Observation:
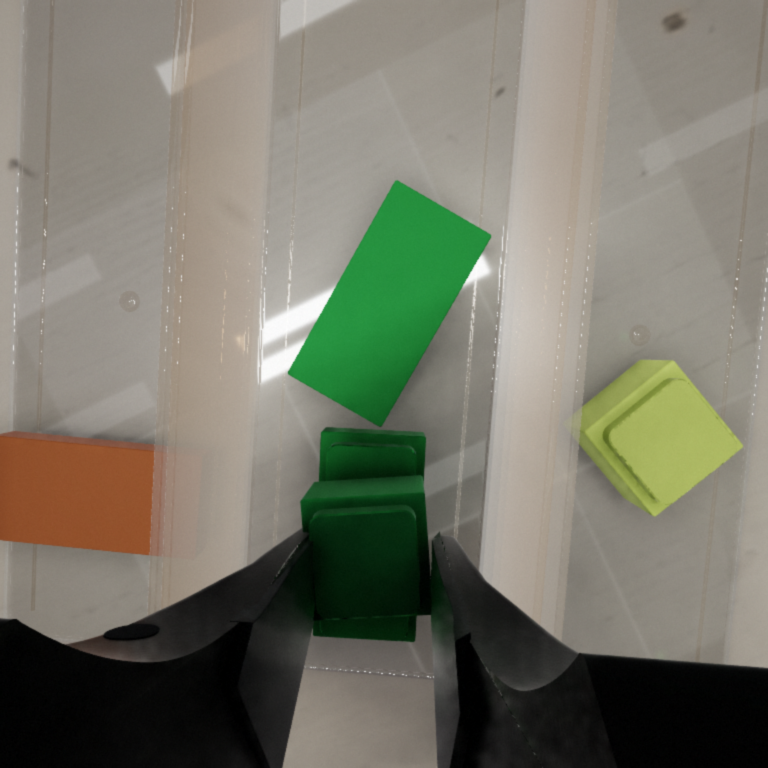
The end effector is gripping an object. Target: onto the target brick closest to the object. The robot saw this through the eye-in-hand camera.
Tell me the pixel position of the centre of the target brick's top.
(367, 544)
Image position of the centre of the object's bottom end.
(371, 532)
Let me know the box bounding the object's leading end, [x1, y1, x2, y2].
[313, 474, 429, 588]
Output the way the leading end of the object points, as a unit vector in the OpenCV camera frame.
[0.04, -0.06, 1.00]
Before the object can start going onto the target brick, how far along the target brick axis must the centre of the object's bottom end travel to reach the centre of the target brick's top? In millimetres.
1.3 mm
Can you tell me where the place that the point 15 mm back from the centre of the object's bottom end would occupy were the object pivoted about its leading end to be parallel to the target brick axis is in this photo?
(368, 551)
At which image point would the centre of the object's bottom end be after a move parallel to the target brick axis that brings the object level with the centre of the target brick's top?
(371, 530)
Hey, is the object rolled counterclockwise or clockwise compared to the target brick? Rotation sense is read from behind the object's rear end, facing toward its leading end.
counterclockwise
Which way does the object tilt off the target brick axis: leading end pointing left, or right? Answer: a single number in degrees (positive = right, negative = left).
1
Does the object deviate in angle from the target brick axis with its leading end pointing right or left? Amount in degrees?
1 degree right
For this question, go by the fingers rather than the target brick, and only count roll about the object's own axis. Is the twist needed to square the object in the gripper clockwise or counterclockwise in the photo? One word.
clockwise
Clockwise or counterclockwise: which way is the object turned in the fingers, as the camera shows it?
counterclockwise
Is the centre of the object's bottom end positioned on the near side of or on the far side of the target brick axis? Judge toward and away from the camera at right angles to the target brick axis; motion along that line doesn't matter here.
near side
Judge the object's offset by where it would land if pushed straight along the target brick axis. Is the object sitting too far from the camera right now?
No
